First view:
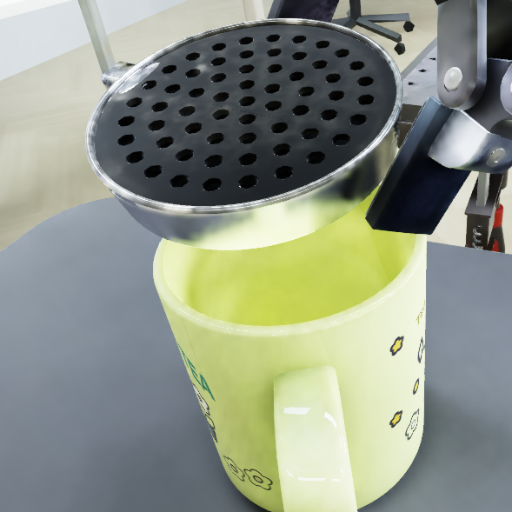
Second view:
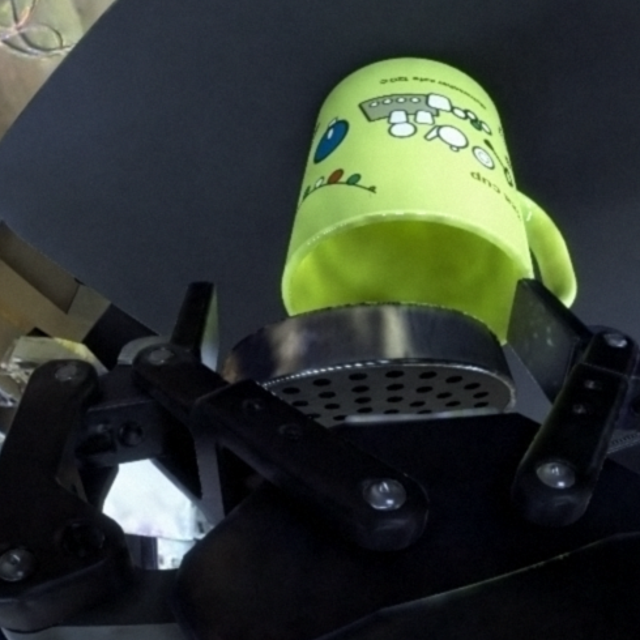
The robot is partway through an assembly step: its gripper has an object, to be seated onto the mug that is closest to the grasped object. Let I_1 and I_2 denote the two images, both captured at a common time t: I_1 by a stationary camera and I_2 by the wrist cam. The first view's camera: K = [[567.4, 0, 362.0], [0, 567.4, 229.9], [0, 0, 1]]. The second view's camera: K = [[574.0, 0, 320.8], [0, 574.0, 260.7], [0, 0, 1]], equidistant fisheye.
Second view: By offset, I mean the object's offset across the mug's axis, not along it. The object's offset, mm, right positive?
-14.2 mm

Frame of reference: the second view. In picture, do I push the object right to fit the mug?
Yes

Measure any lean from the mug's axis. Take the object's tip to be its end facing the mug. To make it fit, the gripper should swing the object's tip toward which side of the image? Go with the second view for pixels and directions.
Right

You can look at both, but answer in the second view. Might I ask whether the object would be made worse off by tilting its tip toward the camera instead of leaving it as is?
Yes

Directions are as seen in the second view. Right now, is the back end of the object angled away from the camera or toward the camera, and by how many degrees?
Away from the camera, 8.3 degrees
